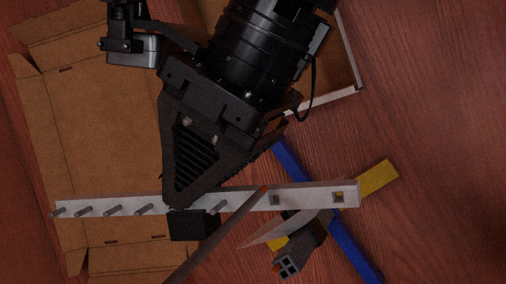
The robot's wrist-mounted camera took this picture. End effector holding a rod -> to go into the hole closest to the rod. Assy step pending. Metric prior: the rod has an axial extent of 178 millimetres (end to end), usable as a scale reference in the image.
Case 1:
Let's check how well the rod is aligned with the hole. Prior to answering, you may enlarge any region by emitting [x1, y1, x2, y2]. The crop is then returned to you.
[220, 140, 320, 240]
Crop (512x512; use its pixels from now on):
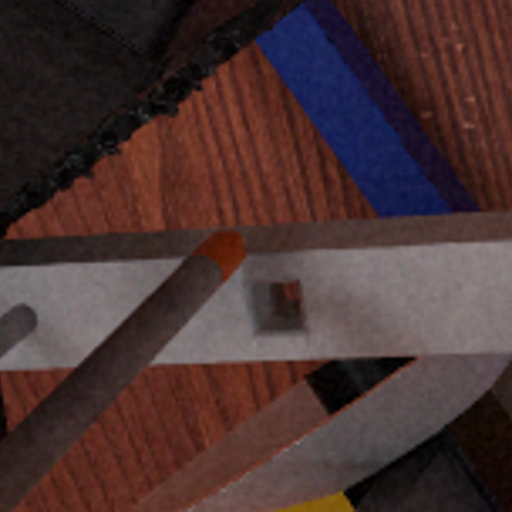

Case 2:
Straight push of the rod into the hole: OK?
No. Shift the rod 0.005 m right and 0.008 m toward the bottom of the picture. Then slide it straight in.
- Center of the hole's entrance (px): (275, 307)
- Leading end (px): (234, 241)
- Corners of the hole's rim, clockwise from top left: (247, 284), (297, 281), (304, 331), (255, 334)
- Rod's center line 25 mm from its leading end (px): (173, 304)
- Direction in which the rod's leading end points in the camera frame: [0.30, -0.19, 0.93]
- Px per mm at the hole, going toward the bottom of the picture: 7.8
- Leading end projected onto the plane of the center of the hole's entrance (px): (236, 239)
